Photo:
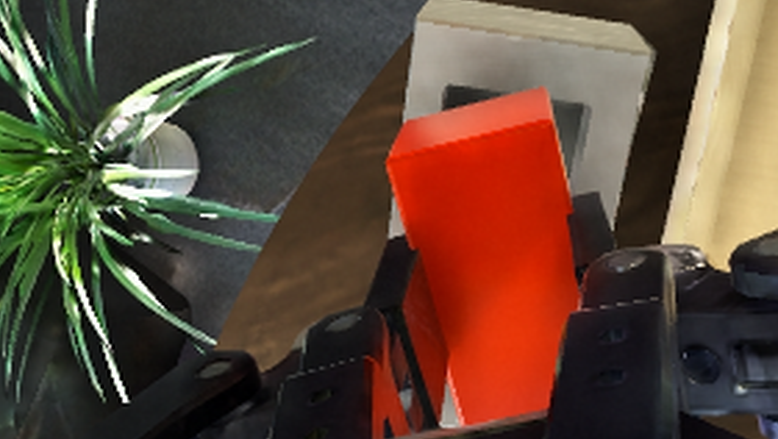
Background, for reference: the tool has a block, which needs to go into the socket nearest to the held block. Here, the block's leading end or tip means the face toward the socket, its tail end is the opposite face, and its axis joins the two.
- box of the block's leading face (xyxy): [401, 84, 607, 383]
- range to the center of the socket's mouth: 20.9 cm
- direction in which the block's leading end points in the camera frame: [0.08, -0.36, 0.93]
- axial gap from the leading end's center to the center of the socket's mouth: 11 mm
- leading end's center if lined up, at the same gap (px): [493, 251]
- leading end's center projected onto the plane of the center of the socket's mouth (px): [509, 225]
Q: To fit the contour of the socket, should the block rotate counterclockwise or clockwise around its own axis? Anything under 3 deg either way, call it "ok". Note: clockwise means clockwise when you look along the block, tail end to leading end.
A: clockwise
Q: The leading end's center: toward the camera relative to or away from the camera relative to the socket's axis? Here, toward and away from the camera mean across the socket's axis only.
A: toward
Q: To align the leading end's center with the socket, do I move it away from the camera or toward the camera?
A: away
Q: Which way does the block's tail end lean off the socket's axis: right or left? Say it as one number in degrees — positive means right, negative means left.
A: 0
